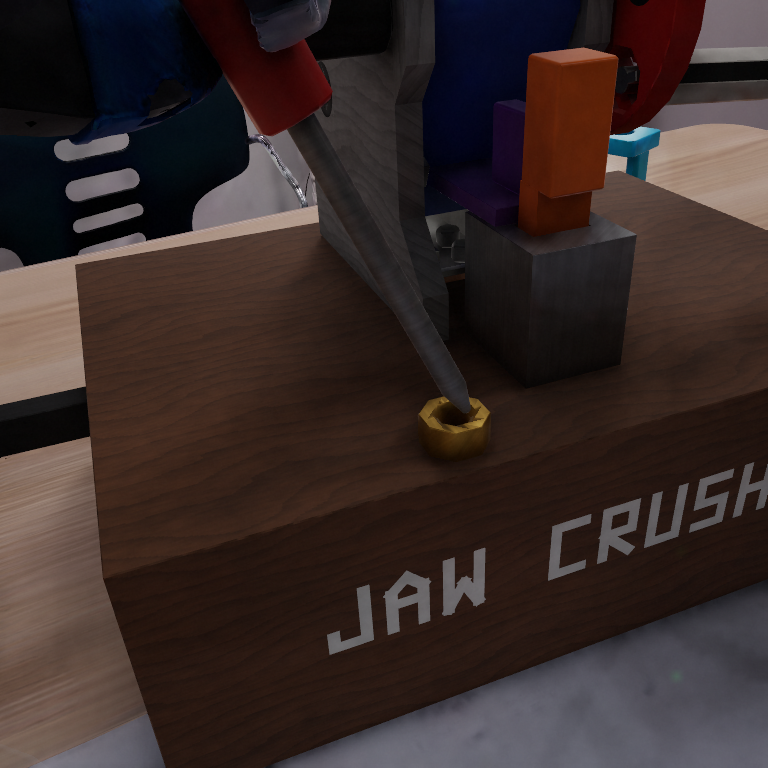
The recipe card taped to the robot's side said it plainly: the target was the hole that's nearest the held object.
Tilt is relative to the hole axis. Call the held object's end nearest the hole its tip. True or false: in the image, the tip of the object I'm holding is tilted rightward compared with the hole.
True
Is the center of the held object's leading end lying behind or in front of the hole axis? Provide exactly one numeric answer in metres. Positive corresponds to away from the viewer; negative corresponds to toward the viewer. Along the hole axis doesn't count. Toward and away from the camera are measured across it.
-0.004
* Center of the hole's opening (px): (454, 412)
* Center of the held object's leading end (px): (467, 411)
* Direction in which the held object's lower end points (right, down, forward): [0.48, 0.76, 0.44]
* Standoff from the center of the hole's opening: 0.003 m
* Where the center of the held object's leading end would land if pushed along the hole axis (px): (467, 421)
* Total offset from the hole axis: 0.005 m
